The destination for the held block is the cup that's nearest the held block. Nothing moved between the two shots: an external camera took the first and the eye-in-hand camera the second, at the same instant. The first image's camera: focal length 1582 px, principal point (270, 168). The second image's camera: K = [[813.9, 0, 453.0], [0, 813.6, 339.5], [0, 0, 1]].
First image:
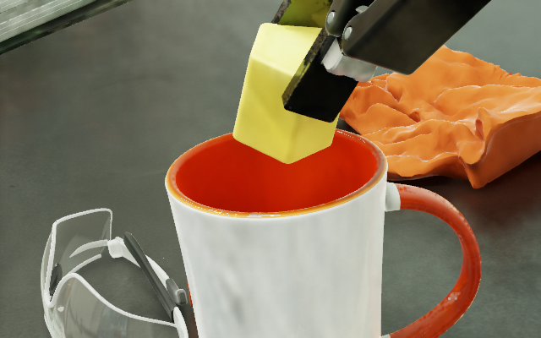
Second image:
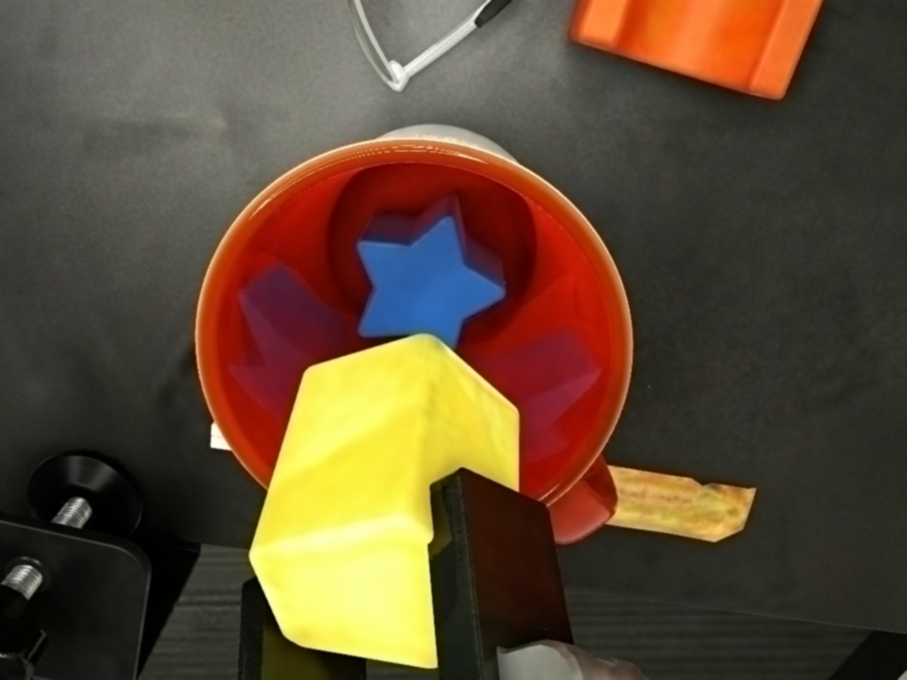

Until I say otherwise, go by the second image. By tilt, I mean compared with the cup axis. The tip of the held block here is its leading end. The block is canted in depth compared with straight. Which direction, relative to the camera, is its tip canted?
Toward the camera

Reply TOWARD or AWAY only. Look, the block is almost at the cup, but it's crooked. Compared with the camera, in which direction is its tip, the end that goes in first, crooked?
TOWARD

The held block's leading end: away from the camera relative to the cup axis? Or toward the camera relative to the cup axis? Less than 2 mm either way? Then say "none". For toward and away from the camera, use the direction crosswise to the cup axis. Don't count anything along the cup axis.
away

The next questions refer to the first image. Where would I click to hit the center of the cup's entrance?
(275, 166)

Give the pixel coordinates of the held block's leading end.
(280, 132)

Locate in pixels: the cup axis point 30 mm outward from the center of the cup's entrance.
(269, 98)

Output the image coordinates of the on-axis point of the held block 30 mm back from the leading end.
(294, 70)

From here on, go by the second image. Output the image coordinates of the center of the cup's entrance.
(413, 363)

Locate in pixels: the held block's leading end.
(407, 413)

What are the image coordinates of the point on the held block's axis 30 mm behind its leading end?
(387, 548)

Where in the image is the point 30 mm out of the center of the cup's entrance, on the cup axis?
(402, 429)

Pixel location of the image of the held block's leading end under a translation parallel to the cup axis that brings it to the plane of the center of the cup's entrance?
(412, 380)

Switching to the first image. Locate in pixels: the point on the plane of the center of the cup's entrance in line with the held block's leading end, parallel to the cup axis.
(283, 168)
